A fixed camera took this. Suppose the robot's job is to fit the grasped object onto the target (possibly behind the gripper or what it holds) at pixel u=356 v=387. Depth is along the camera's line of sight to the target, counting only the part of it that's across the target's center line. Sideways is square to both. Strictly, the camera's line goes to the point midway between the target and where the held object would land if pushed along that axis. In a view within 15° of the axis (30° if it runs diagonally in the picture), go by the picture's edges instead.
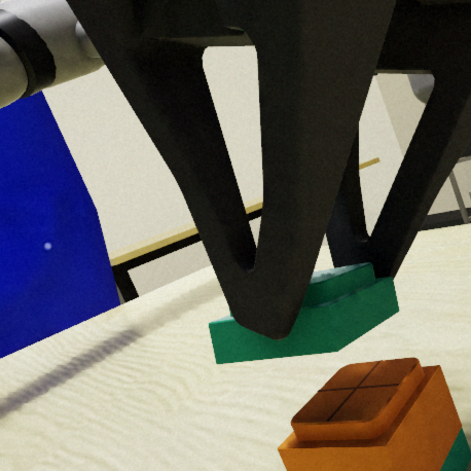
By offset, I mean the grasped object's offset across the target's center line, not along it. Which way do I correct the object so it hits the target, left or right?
right
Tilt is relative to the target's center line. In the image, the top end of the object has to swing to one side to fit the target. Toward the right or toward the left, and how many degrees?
Toward the left, 9.9°
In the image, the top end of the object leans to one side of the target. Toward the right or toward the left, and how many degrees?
Toward the right, 9.9°
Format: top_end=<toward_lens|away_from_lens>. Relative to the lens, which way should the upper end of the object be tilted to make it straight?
top_end=toward_lens
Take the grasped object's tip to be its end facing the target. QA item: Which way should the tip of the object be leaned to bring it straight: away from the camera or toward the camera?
The tip should be leaned 6.6° away from the camera.
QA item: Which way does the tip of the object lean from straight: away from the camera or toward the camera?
The tip leans 6.6° toward the camera.
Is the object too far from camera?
No
